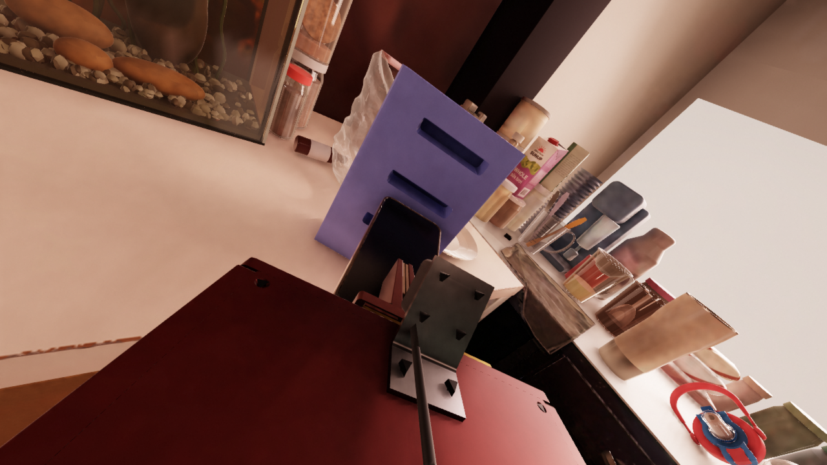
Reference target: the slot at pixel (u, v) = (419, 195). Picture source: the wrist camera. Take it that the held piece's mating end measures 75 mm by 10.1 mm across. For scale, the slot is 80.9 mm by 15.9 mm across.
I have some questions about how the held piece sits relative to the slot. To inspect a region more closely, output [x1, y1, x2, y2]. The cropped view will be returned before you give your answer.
[340, 130, 500, 290]
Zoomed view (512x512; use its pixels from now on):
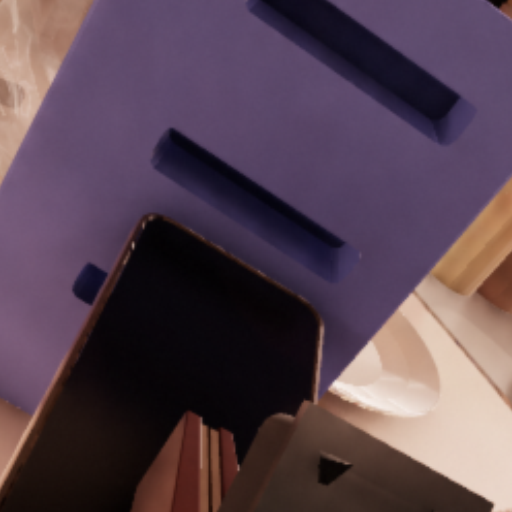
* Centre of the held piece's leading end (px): x=232, y=266
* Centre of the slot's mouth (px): x=255, y=209
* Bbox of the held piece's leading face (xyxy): [152, 214, 310, 316]
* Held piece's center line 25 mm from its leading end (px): x=222, y=304
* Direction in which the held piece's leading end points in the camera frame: [0.14, -0.56, 0.82]
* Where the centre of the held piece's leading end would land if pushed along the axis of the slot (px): x=234, y=262
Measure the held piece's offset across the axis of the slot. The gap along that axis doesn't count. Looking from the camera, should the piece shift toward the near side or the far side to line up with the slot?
Near side
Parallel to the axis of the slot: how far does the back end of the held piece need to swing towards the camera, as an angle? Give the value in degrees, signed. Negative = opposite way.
6
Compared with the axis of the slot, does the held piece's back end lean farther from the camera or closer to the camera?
Farther
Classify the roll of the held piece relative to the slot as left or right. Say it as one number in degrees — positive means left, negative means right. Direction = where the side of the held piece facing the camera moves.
0
